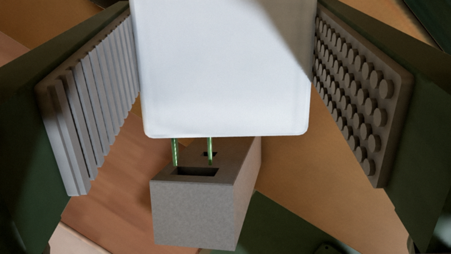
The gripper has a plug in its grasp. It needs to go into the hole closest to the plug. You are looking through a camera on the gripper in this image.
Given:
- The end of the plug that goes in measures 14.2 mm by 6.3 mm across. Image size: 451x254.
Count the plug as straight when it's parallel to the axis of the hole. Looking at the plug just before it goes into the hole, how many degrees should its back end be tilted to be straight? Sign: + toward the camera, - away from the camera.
-8.4°
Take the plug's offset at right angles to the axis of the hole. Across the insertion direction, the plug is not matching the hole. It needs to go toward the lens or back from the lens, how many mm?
Back from the lens, 2.0 mm.
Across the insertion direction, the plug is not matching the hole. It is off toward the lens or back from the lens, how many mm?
Toward the lens, 2.0 mm.
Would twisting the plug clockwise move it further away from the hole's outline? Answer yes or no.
No
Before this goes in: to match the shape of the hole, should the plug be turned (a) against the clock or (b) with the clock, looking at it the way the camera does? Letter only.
b
